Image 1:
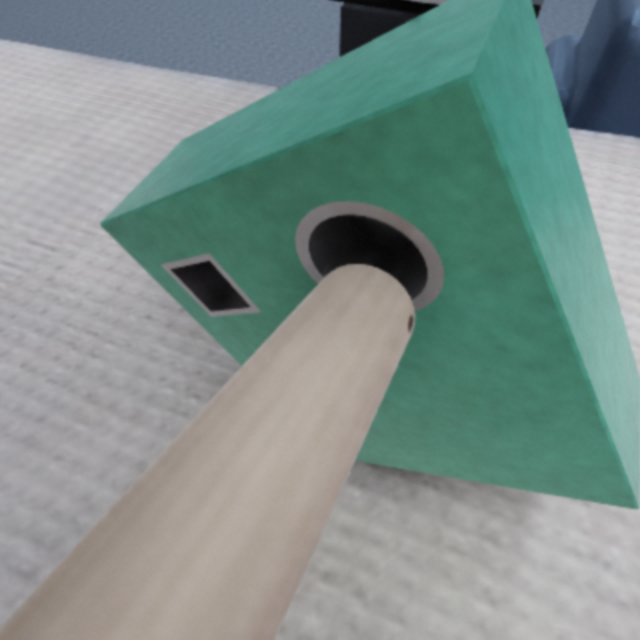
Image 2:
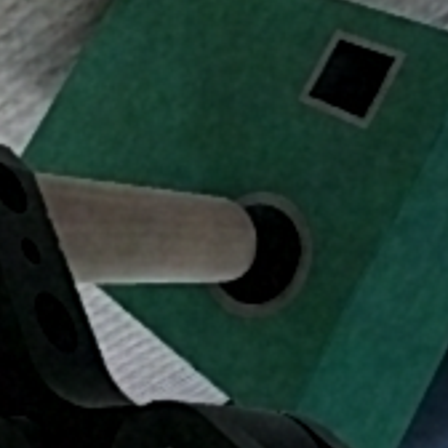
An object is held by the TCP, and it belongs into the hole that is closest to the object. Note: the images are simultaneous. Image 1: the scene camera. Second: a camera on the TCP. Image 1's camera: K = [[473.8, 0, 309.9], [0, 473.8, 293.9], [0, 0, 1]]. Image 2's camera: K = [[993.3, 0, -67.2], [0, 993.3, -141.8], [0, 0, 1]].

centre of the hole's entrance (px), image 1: [365, 263]
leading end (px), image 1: [366, 306]
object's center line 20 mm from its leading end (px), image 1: [321, 374]
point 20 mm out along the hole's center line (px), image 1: [321, 356]
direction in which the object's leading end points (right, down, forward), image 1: [0.40, -0.43, 0.81]
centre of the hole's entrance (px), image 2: [255, 252]
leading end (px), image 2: [222, 238]
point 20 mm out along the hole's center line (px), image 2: [200, 216]
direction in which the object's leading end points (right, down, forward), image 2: [0.61, 0.30, 0.73]
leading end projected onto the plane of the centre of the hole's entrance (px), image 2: [241, 251]
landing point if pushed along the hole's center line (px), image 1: [380, 275]
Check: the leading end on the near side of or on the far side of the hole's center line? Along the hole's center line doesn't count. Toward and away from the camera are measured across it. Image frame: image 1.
far side
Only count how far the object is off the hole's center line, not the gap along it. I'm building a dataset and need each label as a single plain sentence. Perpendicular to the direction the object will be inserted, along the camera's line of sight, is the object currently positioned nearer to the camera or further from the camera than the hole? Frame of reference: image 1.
It is positioned further from the camera.
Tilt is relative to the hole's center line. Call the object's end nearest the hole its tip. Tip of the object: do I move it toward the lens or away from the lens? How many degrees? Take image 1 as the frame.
Toward the lens, 22°
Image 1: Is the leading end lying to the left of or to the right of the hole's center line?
right
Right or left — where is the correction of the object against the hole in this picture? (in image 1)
Left
